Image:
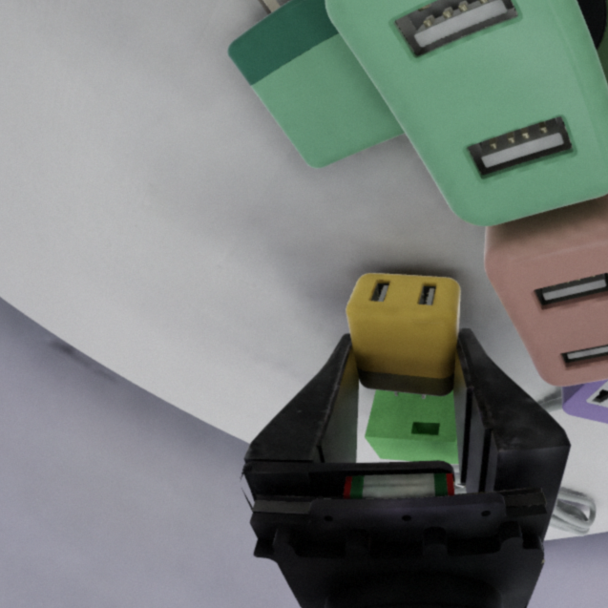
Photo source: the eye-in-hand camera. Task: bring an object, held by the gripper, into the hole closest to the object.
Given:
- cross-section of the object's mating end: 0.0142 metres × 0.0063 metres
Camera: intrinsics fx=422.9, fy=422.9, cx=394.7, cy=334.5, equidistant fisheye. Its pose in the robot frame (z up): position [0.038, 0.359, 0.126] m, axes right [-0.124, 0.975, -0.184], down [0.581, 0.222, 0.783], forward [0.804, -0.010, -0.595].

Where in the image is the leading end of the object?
(410, 394)
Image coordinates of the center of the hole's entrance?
(425, 428)
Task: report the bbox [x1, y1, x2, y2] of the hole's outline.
[410, 421, 440, 435]
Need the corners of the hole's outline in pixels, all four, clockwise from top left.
(413, 421), (440, 423), (438, 435), (410, 433)
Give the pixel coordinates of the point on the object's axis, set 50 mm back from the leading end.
(405, 315)
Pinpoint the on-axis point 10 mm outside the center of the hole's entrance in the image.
(421, 420)
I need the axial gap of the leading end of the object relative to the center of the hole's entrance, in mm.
36 mm
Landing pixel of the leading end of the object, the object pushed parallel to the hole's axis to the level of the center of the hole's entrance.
(425, 428)
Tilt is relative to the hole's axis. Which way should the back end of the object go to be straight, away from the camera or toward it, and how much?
Toward the camera, 3 degrees.
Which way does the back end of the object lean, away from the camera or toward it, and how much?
Away from the camera, 3 degrees.
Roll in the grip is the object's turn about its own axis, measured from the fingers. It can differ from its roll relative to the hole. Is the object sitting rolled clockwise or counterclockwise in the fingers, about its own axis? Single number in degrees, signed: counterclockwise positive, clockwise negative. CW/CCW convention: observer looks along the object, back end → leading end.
-11
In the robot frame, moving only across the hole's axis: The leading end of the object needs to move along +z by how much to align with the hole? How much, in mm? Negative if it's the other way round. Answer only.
0
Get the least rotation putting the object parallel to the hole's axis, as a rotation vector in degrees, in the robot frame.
[-3, 8, 9]
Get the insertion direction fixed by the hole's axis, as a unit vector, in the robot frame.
[0.93, 0.38, 0.00]
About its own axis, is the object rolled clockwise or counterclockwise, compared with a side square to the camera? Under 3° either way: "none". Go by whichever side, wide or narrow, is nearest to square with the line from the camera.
clockwise
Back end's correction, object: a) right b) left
b
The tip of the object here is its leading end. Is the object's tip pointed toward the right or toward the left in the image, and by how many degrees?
Toward the left, 12°
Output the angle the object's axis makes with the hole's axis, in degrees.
12°
